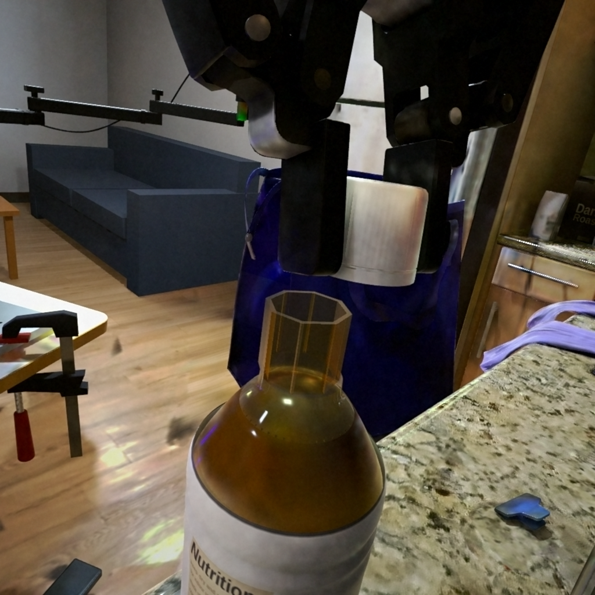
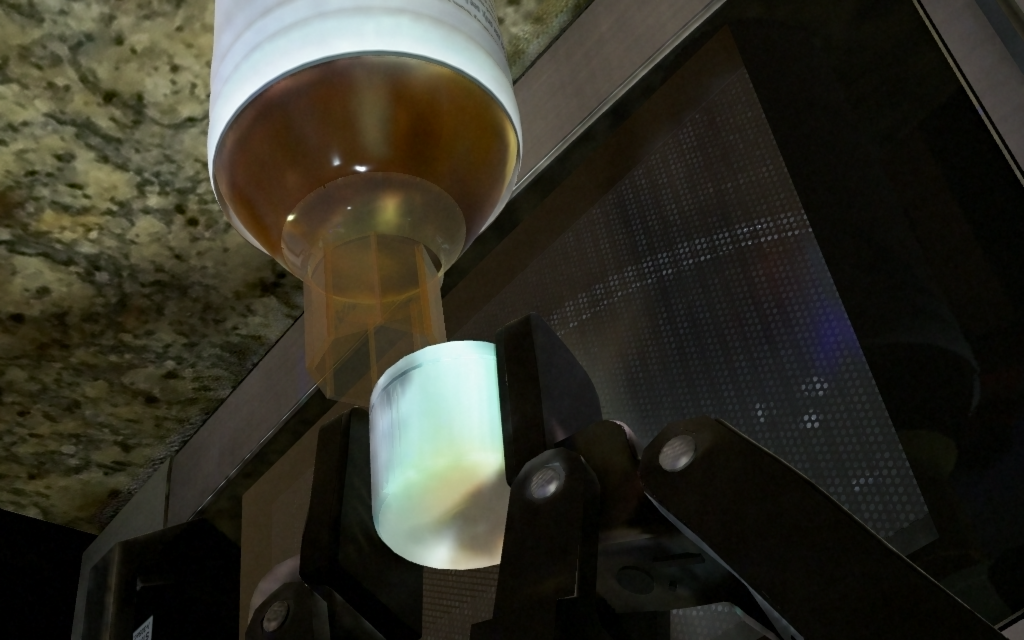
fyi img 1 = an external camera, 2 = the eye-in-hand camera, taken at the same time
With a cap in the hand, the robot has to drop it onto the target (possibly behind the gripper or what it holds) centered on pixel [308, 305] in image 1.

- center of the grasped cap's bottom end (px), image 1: (360, 270)
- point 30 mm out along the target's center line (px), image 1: (324, 202)
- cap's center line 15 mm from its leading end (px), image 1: (369, 218)
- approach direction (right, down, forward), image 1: [-0.13, 0.92, 0.36]
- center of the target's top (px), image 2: (378, 365)
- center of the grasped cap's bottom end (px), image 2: (459, 402)
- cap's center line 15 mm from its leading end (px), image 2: (468, 472)
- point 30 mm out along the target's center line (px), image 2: (389, 512)
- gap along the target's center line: 11.9 mm
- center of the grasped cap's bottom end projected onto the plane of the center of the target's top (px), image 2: (451, 348)
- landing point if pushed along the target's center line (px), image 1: (353, 308)

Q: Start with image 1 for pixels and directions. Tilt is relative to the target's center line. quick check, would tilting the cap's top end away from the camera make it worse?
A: yes

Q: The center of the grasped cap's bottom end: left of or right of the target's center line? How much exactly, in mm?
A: 12.9 mm right

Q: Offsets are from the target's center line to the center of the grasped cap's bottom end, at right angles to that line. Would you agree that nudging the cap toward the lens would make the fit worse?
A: No

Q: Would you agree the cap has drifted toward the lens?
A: No

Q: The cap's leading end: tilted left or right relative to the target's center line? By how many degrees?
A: 1° right

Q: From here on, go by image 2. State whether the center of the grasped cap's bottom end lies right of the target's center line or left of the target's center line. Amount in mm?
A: 13.2 mm right

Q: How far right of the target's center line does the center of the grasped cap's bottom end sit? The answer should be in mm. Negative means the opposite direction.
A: 13.2
